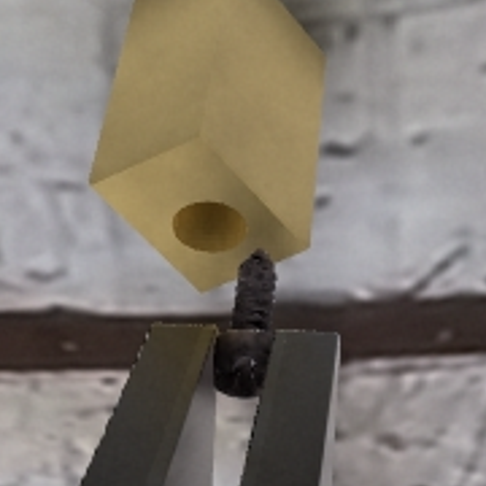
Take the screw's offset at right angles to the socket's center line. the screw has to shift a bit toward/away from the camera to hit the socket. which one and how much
toward, 2.0 mm

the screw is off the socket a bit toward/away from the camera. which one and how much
away, 2.0 mm

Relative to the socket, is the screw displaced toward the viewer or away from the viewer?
Away from the viewer

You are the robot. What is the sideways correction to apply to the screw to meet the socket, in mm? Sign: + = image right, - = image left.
-5.8 mm

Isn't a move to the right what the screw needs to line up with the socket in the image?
No

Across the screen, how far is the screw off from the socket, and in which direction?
5.8 mm to the right
